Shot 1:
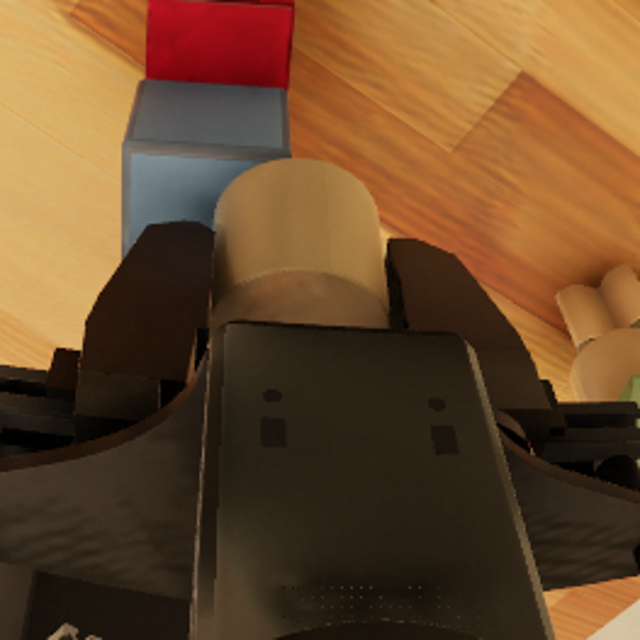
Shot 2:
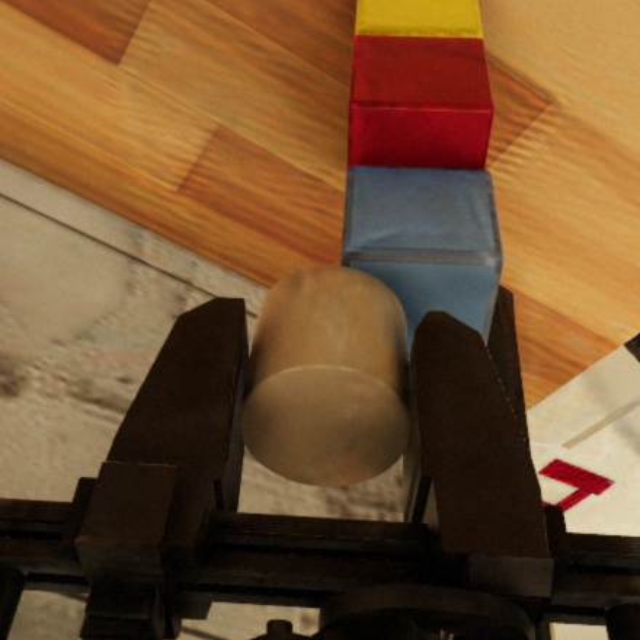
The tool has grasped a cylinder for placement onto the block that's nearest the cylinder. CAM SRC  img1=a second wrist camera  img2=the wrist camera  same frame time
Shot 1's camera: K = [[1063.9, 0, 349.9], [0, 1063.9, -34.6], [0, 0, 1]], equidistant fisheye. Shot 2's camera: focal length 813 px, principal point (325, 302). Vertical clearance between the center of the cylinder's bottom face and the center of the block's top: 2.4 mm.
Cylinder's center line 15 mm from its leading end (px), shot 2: (328, 376)
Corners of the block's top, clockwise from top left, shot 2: (340, 252), (505, 259), (484, 364), (339, 358)
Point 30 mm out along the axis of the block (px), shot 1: (195, 319)
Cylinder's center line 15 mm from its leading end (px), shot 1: (297, 278)
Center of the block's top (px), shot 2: (416, 311)
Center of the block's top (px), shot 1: (203, 219)

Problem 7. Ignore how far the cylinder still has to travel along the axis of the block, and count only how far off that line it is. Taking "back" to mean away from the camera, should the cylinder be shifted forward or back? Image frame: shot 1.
back

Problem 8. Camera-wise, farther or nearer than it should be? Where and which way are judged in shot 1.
Nearer

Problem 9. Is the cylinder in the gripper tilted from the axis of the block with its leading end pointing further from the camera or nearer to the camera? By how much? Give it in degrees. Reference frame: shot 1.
8° nearer

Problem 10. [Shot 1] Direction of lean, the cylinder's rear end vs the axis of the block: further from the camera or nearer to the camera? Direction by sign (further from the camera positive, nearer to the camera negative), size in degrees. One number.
8
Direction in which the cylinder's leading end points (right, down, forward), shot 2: [0.05, -0.60, 0.80]
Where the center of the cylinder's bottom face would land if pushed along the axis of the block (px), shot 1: (295, 214)
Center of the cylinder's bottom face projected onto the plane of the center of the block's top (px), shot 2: (332, 316)
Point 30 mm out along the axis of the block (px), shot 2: (420, 437)
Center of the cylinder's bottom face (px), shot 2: (331, 325)
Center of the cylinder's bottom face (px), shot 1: (296, 221)
